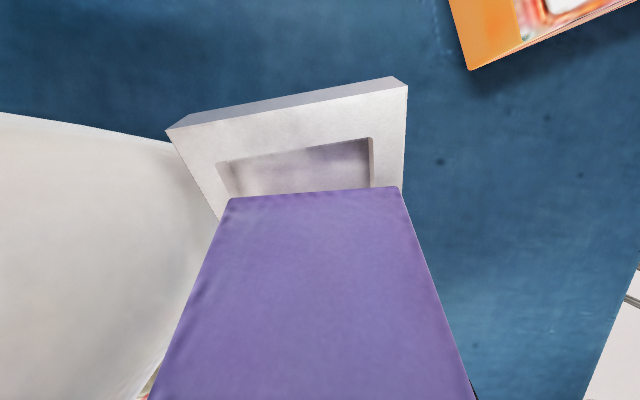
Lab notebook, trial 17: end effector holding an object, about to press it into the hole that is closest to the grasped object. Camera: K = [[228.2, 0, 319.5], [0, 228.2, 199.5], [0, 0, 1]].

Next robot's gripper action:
Tilt the object's back end 7 degrees toward the camera, pivoting on its leading end. Twist it 5 degrees counterclockwise, as seen from its back end. Shift the object 7 mm left and 10 mm toward the camera. Then push it straight in.
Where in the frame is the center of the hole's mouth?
(307, 213)
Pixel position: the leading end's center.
(320, 241)
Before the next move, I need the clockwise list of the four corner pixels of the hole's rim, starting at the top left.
(213, 162), (373, 136), (376, 251), (264, 264)
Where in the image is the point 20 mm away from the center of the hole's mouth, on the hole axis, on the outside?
(306, 241)
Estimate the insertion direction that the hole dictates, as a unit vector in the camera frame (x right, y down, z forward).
[-0.01, -0.60, 0.80]
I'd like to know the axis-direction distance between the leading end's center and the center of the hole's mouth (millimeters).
11 mm
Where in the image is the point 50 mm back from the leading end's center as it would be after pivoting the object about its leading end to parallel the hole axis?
(322, 349)
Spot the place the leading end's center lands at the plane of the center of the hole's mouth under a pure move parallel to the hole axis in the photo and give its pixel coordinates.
(319, 227)
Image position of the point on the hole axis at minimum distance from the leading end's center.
(306, 227)
